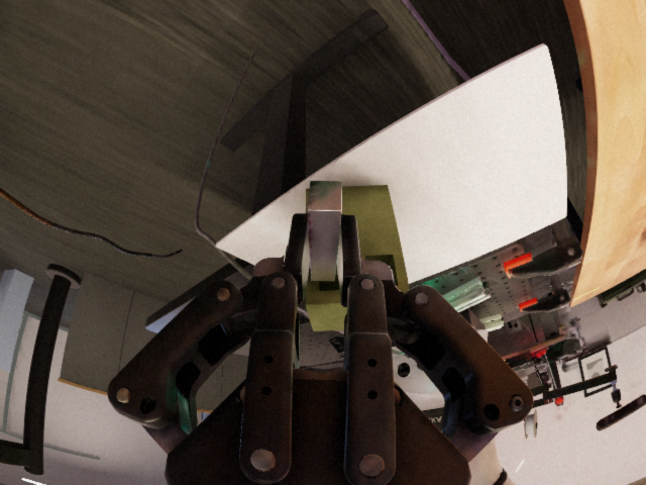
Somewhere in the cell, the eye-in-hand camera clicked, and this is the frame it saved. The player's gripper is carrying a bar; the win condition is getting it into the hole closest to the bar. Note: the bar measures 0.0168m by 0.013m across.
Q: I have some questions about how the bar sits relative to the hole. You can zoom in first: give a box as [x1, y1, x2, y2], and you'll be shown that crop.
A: [260, 160, 400, 300]
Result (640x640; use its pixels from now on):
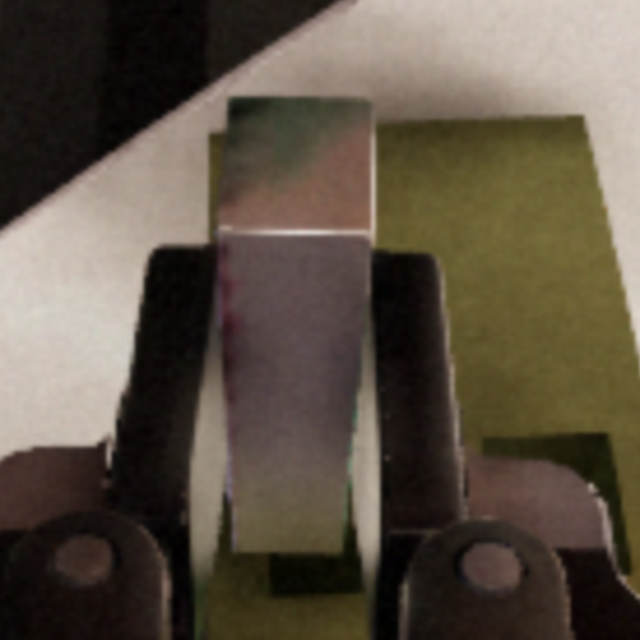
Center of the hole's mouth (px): (324, 518)
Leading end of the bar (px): (289, 494)
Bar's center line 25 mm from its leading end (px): (292, 379)
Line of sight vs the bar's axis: 29.1°
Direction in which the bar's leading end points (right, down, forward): [-0.01, 0.56, 0.83]
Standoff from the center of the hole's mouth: 3.5 mm
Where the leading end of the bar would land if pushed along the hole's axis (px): (291, 507)
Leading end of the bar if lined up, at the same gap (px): (323, 505)
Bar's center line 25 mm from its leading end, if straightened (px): (278, 382)
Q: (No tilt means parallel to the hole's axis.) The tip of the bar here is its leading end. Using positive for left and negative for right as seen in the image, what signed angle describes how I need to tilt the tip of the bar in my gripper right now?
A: -3.3°
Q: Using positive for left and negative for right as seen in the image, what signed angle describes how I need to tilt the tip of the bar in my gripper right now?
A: -3.3°
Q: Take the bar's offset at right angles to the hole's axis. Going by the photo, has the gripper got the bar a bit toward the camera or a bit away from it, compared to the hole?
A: A bit away from the camera, 1.9 mm.
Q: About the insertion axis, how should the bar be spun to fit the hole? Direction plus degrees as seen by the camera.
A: CCW 3.7°
